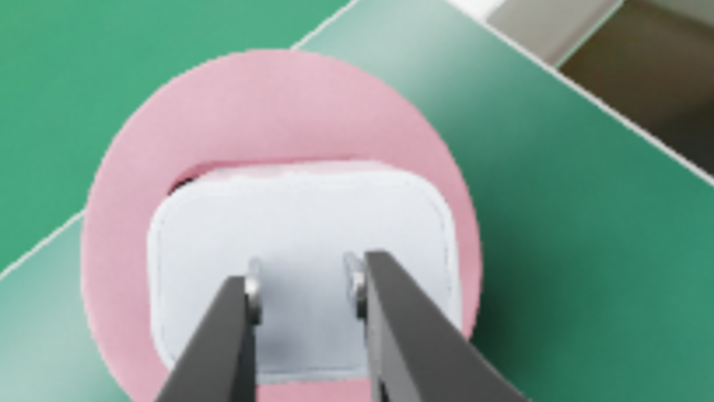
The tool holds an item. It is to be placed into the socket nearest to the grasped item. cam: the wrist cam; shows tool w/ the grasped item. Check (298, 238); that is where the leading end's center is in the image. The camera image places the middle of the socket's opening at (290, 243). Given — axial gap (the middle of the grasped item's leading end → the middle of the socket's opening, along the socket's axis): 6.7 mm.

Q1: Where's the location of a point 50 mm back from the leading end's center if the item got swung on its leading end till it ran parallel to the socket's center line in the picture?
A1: (387, 197)
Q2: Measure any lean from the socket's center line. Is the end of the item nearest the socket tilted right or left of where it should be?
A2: right
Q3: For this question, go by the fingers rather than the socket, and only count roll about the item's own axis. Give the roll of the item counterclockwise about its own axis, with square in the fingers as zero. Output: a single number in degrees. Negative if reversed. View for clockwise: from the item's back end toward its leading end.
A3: 1
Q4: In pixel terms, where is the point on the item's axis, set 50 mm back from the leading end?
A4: (304, 287)
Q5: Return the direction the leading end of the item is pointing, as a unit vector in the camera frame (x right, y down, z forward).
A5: [0.03, 0.14, 0.99]
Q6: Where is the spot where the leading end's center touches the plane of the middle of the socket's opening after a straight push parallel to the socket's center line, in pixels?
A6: (290, 242)
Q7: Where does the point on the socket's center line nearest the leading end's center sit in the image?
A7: (298, 239)
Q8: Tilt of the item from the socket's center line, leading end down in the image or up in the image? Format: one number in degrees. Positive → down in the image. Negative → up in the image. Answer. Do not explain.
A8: -13
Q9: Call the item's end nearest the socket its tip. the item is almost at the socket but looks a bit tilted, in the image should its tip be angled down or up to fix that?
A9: its tip should be angled down.
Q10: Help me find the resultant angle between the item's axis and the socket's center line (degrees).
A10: 18°
